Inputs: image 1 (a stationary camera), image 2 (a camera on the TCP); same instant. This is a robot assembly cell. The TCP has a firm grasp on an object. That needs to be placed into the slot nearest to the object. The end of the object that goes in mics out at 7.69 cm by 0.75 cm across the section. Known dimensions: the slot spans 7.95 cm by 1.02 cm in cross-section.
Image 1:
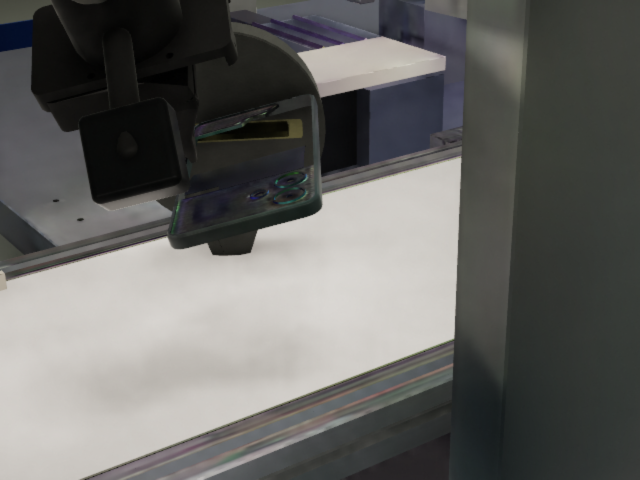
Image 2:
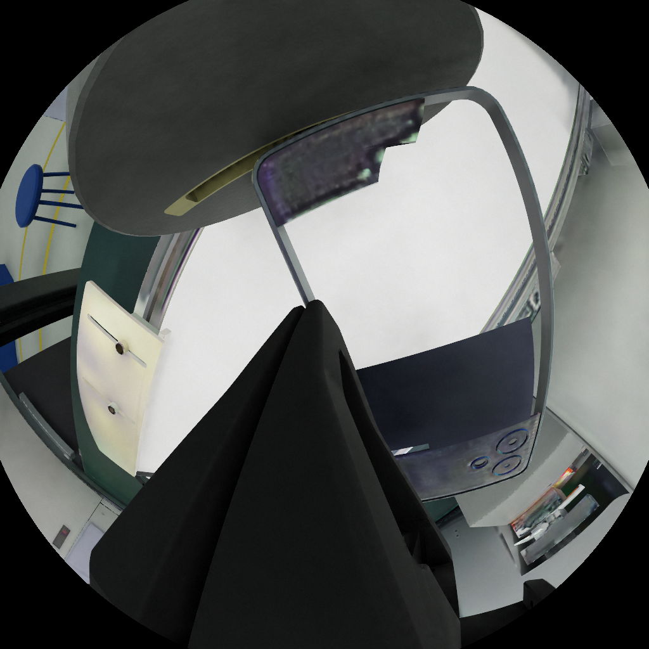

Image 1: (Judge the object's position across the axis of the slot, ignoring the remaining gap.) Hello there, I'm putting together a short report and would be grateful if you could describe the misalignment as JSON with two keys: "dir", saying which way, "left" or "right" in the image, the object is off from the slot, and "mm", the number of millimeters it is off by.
{"dir": "right", "mm": 19.2}
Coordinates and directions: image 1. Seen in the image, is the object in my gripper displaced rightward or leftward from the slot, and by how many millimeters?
Rightward, 19.2 mm
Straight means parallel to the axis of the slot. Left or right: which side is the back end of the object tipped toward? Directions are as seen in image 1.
Left
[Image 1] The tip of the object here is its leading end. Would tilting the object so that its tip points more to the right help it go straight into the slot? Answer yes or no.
no
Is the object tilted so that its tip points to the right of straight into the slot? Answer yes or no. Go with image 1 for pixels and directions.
yes
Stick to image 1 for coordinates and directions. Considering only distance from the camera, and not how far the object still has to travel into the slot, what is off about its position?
It is too close to the camera
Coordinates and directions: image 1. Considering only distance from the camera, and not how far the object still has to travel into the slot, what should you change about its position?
Move it farther from the camera
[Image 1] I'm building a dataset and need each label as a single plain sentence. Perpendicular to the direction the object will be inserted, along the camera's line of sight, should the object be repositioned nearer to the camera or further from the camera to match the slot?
It should be repositioned further from the camera.
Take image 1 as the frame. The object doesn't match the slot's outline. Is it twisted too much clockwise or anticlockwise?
anticlockwise
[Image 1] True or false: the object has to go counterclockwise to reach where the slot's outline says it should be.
False.
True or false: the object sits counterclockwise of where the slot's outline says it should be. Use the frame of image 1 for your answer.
True.
